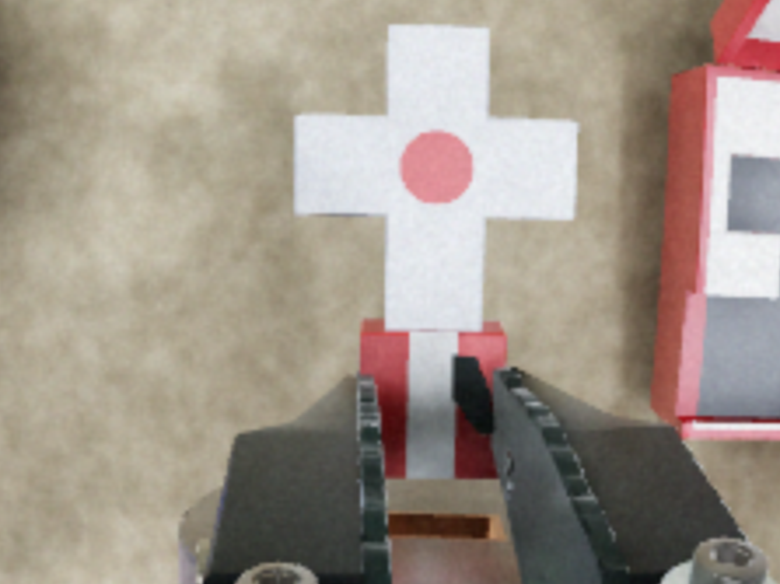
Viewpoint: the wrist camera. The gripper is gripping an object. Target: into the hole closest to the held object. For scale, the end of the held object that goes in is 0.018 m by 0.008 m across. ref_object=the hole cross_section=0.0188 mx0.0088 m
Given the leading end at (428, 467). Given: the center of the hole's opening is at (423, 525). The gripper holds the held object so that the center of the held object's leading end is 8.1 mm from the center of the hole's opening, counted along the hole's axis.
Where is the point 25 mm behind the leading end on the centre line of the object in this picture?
(433, 279)
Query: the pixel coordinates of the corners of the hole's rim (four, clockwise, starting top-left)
(353, 511), (490, 516), (496, 538), (351, 533)
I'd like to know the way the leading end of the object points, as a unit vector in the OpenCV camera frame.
[-0.01, 0.97, 0.24]
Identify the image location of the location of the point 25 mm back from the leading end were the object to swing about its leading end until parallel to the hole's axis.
(437, 276)
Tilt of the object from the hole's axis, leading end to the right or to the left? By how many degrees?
1.2° right
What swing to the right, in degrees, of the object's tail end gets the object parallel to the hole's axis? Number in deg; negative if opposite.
1.2
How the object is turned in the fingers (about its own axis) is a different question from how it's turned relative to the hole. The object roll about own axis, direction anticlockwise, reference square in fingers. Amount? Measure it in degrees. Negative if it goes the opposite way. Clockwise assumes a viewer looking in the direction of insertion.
-0.7
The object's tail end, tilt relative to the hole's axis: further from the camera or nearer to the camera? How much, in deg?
4.9° nearer
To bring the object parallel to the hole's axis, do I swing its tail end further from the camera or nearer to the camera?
further
